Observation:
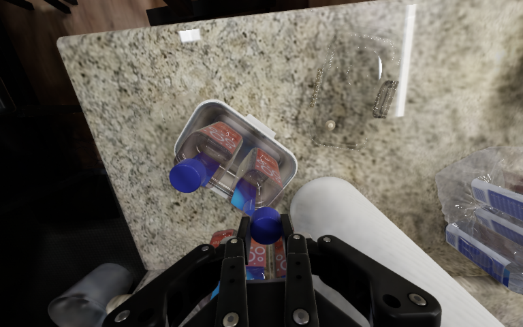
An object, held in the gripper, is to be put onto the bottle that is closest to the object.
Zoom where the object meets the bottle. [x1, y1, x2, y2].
[210, 160, 310, 260]
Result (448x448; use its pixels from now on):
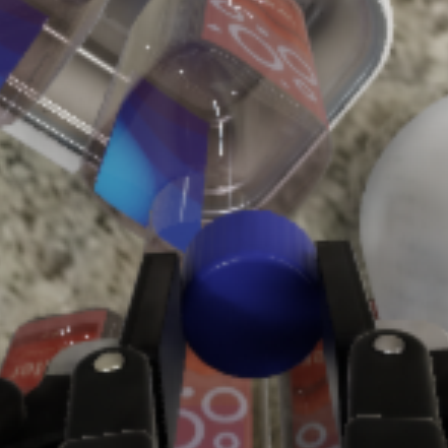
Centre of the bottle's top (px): (196, 268)
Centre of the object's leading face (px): (251, 272)
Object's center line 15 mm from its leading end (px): (252, 315)
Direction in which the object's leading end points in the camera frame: [0.01, -0.27, 0.96]
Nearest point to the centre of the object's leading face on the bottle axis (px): (195, 285)
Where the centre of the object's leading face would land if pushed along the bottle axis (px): (250, 256)
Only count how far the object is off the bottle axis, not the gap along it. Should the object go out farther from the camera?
Yes
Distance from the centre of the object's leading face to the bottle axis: 13.0 mm
